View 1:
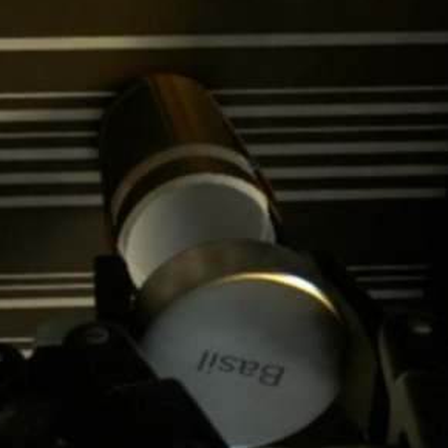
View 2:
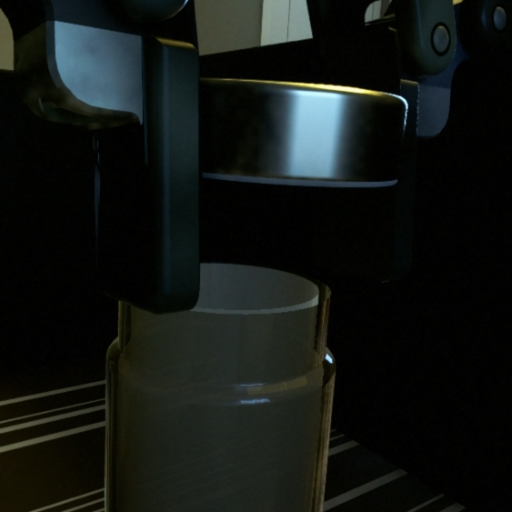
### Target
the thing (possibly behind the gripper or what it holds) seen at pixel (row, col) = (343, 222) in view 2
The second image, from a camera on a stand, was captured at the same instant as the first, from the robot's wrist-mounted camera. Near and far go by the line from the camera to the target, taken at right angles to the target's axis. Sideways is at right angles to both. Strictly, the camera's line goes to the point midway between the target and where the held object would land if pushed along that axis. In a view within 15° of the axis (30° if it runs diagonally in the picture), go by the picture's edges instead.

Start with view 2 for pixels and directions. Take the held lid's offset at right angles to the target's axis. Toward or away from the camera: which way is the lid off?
Toward the camera

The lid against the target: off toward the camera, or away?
toward the camera

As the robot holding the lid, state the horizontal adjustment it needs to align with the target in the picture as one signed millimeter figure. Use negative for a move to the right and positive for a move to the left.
+6.5 mm
